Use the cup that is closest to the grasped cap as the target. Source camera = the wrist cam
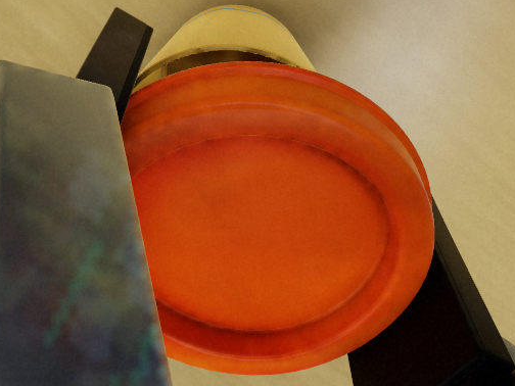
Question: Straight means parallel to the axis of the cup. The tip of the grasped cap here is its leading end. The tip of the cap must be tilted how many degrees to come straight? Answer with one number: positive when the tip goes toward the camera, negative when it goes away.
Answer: -12°
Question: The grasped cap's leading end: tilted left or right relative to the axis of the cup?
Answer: right
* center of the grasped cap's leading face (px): (248, 221)
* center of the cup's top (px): (230, 172)
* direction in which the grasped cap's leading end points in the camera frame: [-0.02, -0.50, 0.86]
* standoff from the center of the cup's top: 16 mm
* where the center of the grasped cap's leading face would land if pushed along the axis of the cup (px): (242, 171)
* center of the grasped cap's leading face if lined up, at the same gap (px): (235, 222)
